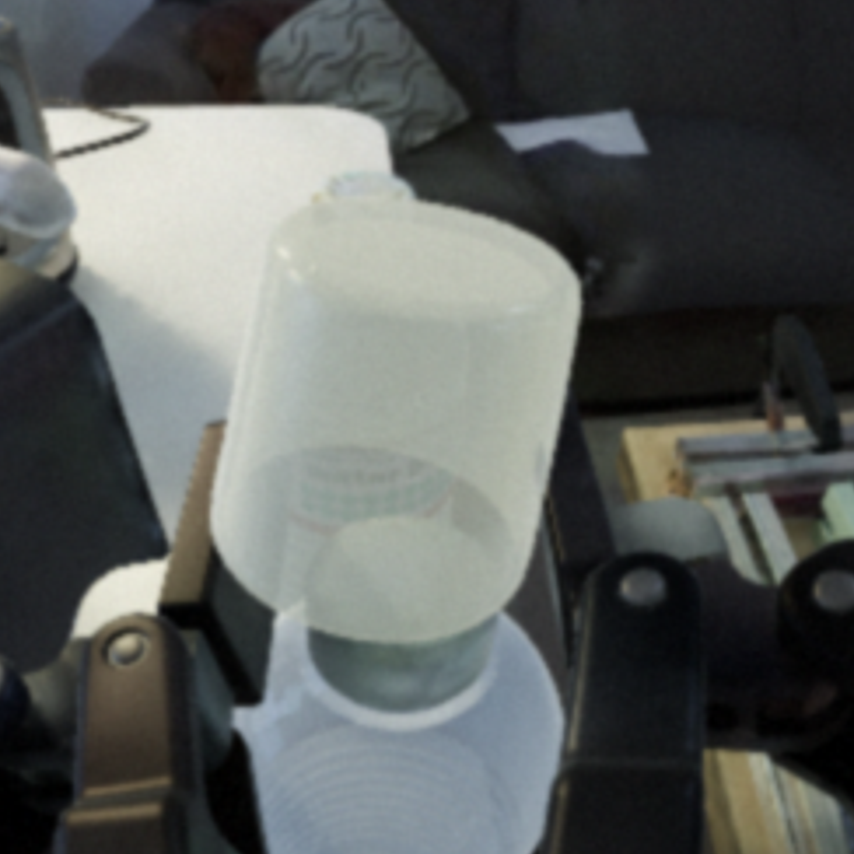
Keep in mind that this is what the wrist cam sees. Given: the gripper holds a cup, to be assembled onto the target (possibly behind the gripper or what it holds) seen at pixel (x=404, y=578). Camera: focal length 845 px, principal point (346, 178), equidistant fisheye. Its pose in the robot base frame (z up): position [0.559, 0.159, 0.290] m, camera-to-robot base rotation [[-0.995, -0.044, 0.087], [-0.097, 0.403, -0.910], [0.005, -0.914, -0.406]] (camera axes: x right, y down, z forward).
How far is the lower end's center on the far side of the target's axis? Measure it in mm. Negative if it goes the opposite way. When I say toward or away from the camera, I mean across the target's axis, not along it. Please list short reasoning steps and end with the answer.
Lower end at (370, 529), target at (404, 578)
Gap along the axis ≈ 13.0 mm
Pushed straight on, it lands at (368, 592)
Its miss has a component of 15.6 px closer to the camera
Scale that way ≈ 5.62 px/mm
Offset = 15.6 / 5.62 = 2.8 mm
Final answer: -2.8
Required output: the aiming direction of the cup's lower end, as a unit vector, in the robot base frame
[0.13, 0.15, -0.98]
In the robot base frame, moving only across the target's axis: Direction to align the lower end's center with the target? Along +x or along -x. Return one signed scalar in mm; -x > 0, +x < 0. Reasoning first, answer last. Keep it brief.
Move right ≈ 4.7 mm, along [-1.00, -0.02, 0.00]
Move farther from the camera ≈ 2.8 mm, along [0.02, -1.00, 0.00]
x: 4.7 × -1.0 + 2.8 × 0.02 = -4.6 mm
Final answer: +4.6
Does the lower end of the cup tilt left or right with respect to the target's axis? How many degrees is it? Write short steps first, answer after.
Lower end at (370, 529)
30 mm back along its center line: (415, 315)
If it were straight, that would be at (377, 332)
The difference has a component of 37.7 px right
At about 9.52 px/mm, that's 37.7 / 9.52 = 4.0 mm
Its back end leans asin(4.0 / 30) = 8° that way, so its lower end points left
Final answer: left, 8°
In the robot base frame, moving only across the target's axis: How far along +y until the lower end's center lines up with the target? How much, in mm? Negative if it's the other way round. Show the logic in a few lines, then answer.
Move right ≈ 4.7 mm, along [-1.00, -0.02, 0.00]
Move farther from the camera ≈ 2.8 mm, along [0.02, -1.00, 0.00]
y: 4.7 × -0.02 + 2.8 × -1.0 = -2.9 mm
Final answer: -2.9
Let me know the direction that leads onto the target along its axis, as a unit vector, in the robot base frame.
[0.00, 0.00, -1.00]
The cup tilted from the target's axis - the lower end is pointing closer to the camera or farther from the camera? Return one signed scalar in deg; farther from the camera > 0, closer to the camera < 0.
-8
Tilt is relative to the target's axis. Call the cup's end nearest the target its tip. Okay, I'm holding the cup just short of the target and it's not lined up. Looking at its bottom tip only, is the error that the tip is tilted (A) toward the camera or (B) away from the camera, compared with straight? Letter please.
A
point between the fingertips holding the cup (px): (396, 438)
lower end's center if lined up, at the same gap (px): (409, 515)
